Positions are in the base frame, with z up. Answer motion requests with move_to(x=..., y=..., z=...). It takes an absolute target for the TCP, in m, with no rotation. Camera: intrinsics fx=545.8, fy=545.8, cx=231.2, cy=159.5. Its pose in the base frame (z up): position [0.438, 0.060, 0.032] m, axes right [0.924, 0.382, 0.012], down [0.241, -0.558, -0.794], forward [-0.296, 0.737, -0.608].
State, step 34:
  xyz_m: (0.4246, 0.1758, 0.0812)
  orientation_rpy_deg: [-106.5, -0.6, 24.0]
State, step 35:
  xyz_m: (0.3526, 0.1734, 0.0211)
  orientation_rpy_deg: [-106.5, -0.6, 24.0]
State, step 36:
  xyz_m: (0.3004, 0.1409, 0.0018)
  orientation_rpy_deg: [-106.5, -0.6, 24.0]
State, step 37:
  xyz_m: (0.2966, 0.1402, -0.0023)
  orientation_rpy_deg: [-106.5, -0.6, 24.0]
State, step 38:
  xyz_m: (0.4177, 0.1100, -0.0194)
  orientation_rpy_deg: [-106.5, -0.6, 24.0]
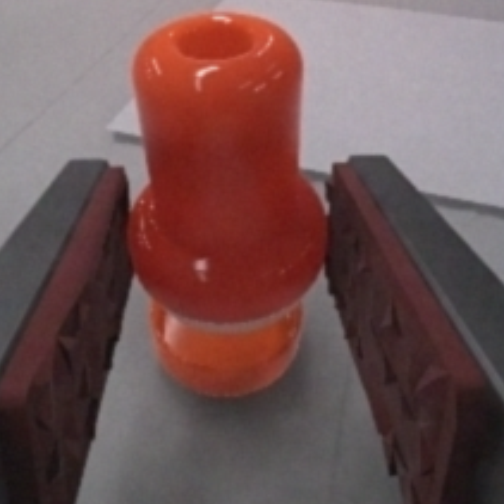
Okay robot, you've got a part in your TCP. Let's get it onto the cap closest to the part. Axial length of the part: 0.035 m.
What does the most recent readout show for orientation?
[-106.5, -0.6, 24.0]

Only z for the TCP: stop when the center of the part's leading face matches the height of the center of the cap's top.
move_to(x=0.4177, y=0.1100, z=-0.0343)

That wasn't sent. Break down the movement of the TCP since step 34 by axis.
(-0.0069, -0.0658, -0.1006)

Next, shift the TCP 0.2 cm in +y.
move_to(x=0.4177, y=0.1120, z=-0.0194)
